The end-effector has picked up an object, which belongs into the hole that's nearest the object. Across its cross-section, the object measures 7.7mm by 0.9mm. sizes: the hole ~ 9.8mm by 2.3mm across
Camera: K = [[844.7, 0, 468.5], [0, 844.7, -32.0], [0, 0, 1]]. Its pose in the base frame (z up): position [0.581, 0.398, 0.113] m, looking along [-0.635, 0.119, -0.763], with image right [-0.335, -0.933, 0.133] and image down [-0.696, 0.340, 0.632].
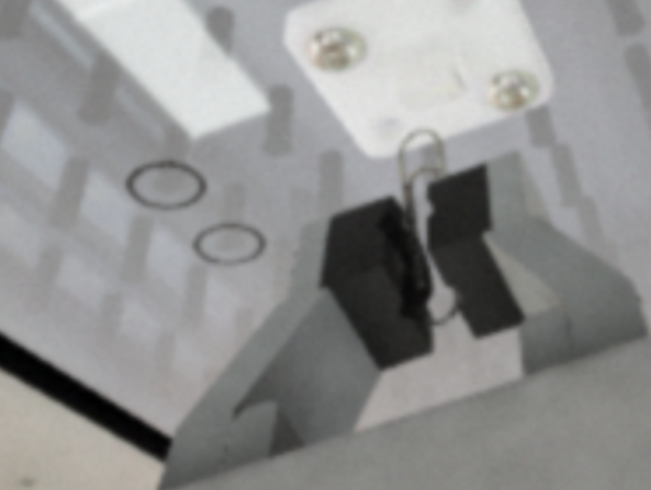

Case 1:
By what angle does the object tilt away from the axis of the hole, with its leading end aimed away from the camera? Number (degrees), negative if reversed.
-1
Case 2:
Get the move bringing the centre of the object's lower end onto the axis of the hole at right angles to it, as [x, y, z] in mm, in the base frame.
[-0.7, -3.3, 0.0]
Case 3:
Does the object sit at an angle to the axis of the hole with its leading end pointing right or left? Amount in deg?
1° left
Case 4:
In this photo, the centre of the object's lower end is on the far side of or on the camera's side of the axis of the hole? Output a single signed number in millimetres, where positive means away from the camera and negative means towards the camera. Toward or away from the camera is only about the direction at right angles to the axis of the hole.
+0.3
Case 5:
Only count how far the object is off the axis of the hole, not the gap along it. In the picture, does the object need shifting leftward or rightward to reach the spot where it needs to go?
It needs shifting rightward.
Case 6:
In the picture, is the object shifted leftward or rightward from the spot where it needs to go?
It's shifted leftward.
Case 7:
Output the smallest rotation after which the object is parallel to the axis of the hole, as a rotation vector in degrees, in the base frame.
[-1, 2, 0]
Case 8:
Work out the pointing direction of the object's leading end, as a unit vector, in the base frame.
[0.03, 0.02, -1.00]
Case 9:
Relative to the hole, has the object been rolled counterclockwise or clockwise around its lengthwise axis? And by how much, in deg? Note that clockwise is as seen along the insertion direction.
Unclear from this view: probably between 9° clockwise and 20° counterclockwise. A closer look or another angle would help.
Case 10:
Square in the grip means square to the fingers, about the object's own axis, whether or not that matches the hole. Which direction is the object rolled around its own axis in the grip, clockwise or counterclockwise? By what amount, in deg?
Hard to tell from this view: probably between 19° clockwise and 10° counterclockwise. I'd look again from closer, or from another side.
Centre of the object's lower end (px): [417, 130]
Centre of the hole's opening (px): [431, 94]
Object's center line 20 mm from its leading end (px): [431, 233]
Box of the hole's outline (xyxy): [404, 81, 459, 106]
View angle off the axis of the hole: 48°
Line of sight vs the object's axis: 52°
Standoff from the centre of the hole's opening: 7.5 mm
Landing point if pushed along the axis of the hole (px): [413, 97]
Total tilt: 2°
